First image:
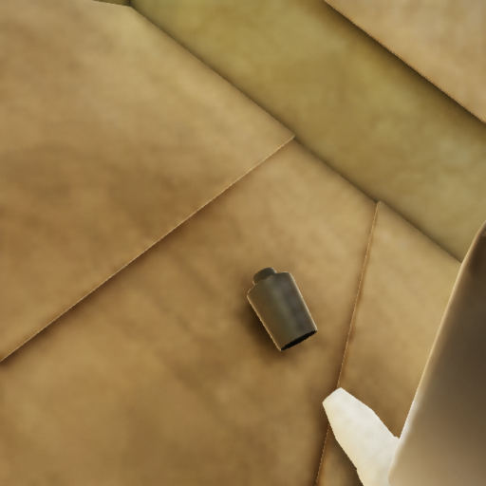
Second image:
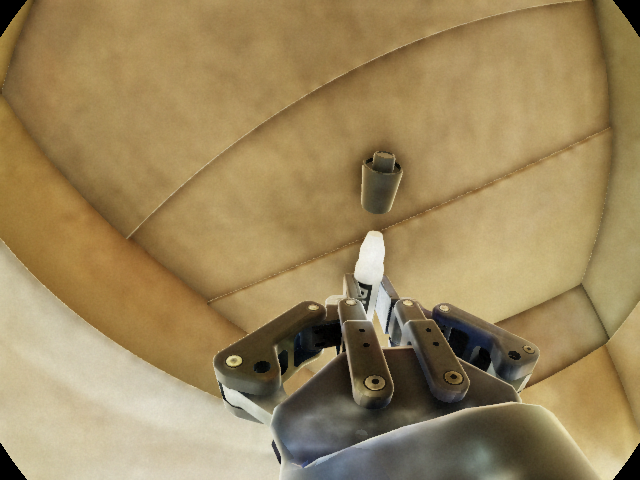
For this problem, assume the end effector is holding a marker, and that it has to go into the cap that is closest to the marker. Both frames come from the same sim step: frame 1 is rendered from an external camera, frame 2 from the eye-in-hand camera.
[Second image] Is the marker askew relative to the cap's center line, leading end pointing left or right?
Left
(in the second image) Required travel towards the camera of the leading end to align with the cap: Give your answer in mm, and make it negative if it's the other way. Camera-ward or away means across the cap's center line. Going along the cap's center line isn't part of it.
2.3
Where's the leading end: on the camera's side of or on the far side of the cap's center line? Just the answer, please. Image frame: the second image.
Far side
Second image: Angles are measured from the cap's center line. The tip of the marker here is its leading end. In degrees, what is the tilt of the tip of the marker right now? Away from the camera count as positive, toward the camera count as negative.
+15°
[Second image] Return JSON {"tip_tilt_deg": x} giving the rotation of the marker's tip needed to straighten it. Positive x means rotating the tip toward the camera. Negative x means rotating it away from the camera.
{"tip_tilt_deg": 15}
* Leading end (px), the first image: (331, 395)
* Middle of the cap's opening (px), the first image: (298, 339)
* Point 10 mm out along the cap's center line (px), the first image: (313, 367)
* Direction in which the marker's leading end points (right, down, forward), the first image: [-0.52, -0.60, 0.60]
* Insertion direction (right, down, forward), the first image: [-0.42, -0.79, 0.44]
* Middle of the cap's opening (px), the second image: (376, 205)
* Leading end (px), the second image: (375, 233)
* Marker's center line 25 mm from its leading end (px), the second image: (369, 271)
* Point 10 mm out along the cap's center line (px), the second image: (373, 220)
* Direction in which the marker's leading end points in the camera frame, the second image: [0.05, -0.90, -0.44]
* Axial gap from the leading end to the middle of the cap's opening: 20.0 mm
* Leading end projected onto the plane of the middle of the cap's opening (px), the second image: (381, 203)
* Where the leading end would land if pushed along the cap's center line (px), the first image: (301, 339)
